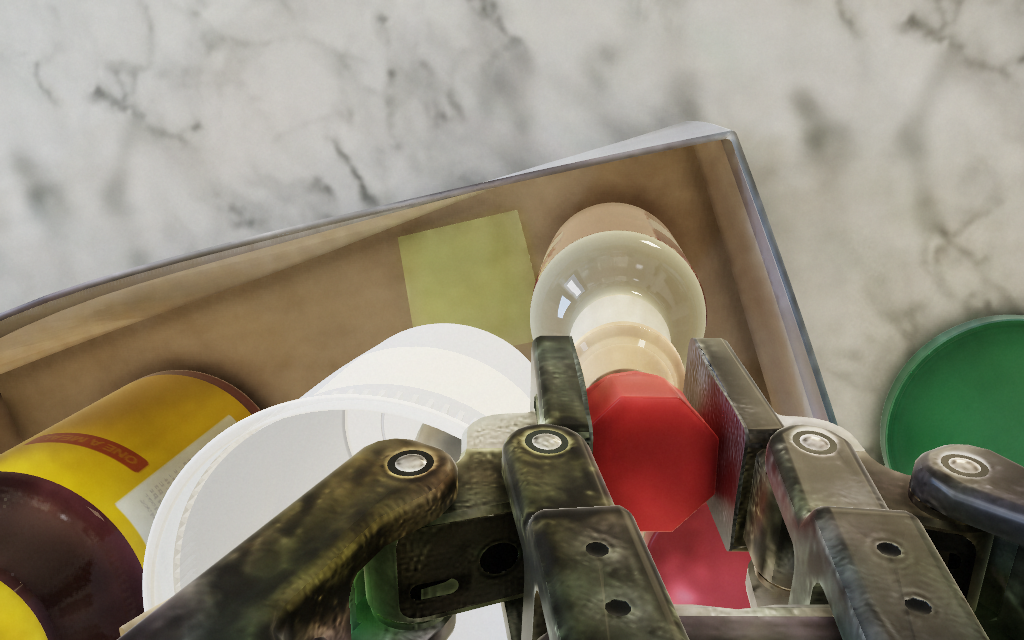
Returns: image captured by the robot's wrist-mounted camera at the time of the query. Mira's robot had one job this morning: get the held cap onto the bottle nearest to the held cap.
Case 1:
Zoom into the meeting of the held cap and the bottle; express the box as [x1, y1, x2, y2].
[480, 320, 680, 520]
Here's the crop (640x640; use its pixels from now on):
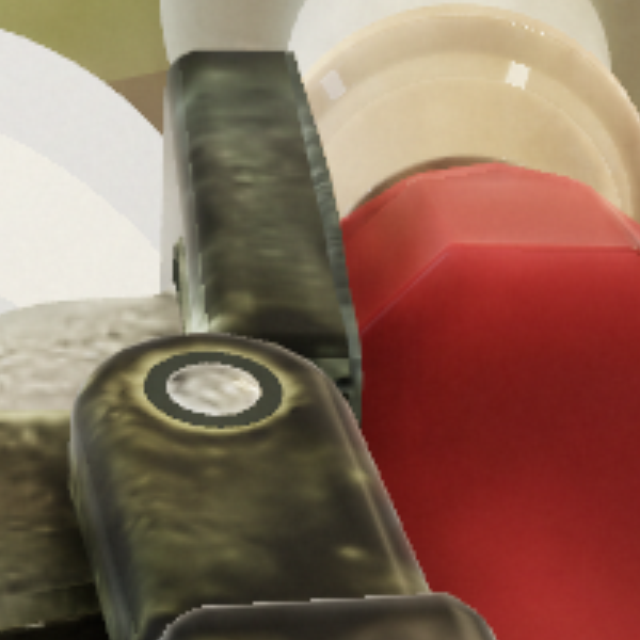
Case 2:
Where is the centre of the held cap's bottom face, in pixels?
(484, 371)
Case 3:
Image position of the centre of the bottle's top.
(466, 297)
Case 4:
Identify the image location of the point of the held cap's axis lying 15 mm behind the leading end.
(535, 468)
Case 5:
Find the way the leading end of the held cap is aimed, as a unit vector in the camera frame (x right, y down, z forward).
[-0.04, -0.20, 0.98]
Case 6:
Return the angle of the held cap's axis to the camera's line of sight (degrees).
21°
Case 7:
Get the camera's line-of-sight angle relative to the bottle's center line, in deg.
18°
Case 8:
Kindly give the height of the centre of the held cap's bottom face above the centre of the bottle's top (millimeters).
13 mm
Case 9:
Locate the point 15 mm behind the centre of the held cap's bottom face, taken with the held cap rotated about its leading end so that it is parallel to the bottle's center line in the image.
(494, 471)
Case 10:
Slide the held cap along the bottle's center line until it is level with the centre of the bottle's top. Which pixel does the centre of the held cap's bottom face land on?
(476, 300)
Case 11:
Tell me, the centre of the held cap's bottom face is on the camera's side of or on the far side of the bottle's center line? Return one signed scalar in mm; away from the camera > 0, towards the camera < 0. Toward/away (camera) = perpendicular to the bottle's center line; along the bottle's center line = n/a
0
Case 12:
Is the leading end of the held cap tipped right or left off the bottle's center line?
Left
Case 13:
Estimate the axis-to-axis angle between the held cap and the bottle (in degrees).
8°
